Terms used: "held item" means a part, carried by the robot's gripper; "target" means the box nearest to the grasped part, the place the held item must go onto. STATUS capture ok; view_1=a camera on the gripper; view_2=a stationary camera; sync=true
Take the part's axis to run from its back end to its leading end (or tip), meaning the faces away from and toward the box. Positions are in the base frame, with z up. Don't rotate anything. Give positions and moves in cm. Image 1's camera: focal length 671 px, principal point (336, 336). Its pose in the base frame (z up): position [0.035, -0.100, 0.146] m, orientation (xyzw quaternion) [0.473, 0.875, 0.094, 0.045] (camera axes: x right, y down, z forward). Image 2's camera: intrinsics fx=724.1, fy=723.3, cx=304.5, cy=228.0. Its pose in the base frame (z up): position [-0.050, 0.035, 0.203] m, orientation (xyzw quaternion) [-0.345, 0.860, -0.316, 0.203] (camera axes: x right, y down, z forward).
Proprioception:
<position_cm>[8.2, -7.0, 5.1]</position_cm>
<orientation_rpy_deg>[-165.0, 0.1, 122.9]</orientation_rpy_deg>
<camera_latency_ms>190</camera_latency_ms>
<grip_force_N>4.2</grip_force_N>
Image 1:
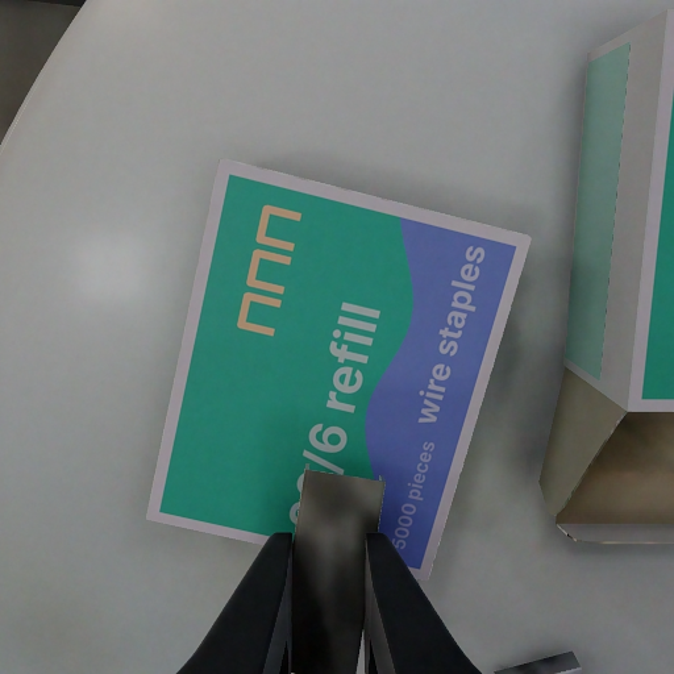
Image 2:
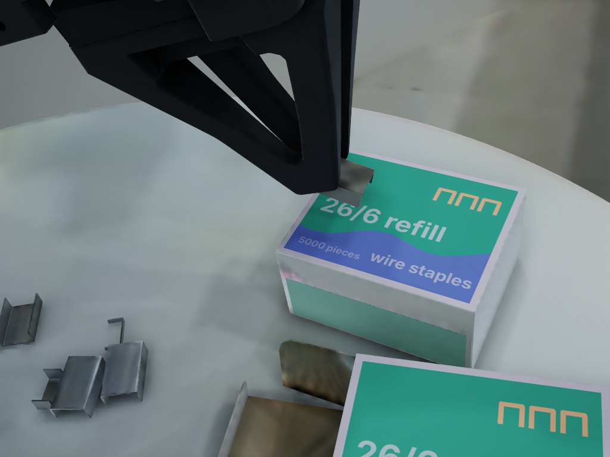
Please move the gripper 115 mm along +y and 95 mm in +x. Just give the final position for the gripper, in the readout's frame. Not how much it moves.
[17.7, 4.5, 5.1]
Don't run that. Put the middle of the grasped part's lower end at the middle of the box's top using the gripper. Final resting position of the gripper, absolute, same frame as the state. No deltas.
[6.1, -8.4, 3.5]
